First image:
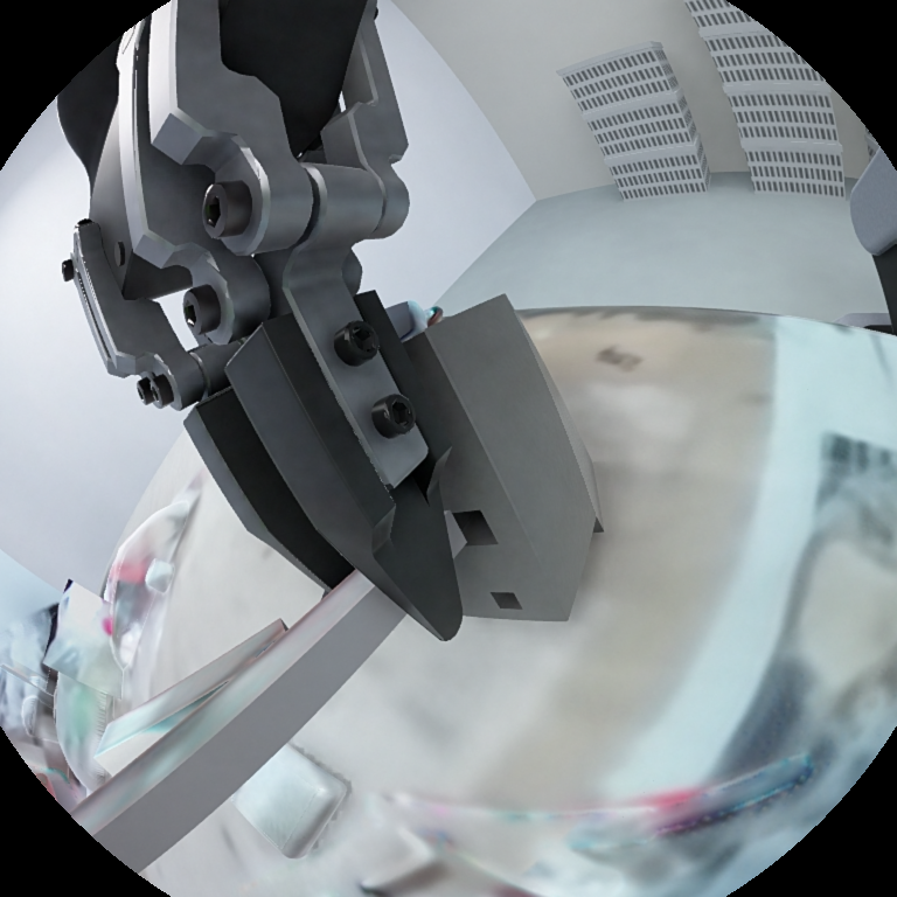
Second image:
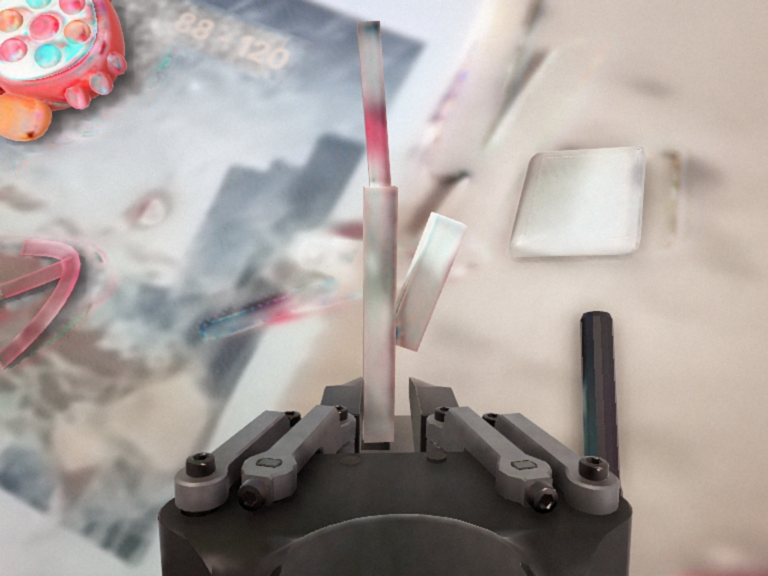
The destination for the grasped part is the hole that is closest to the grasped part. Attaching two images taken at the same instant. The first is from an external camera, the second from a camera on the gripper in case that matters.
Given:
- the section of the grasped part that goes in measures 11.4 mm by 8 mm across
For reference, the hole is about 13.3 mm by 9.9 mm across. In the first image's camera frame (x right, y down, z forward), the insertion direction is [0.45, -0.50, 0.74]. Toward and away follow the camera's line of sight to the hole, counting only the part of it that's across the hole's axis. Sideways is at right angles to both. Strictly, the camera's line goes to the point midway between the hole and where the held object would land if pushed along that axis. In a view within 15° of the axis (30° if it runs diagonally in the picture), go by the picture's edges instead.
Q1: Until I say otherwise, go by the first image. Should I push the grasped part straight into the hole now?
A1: Not yet. Tilt the grasped part's tail end 5° right and 6° to the far side, pivoting on its leading end. Roll it 4° clockwise, as seen from its tail end. Shift the grasped part 4.7 mm right and 1.1 mm to the far side. Then push it straight in.

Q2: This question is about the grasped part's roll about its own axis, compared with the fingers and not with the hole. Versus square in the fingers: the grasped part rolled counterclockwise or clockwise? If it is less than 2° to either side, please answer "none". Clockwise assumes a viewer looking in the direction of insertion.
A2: counterclockwise
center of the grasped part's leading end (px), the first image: (439, 529)
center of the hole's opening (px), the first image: (464, 529)
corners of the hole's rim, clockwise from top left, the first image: (432, 515), (480, 509), (498, 544), (451, 546)
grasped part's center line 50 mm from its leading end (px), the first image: (261, 709)
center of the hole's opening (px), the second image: (372, 445)
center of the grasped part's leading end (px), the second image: (378, 437)
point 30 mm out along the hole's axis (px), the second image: (373, 368)
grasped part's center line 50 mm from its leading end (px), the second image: (376, 308)
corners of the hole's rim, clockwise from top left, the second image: (355, 440), (389, 440), (390, 450), (354, 450)
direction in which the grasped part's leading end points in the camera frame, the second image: [0.01, 0.97, 0.25]
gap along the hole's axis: 4.8 mm
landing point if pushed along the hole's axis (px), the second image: (377, 449)
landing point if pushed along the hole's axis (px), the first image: (449, 515)

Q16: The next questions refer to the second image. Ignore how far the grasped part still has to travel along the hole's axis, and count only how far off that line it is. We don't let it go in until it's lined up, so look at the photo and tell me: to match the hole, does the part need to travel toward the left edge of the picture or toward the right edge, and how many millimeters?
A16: Toward the left edge, 2.1 mm

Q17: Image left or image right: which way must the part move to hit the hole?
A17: Image left

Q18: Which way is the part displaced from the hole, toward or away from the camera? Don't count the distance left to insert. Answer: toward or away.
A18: toward

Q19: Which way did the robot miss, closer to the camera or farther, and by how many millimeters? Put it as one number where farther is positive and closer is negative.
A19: -4.4 mm
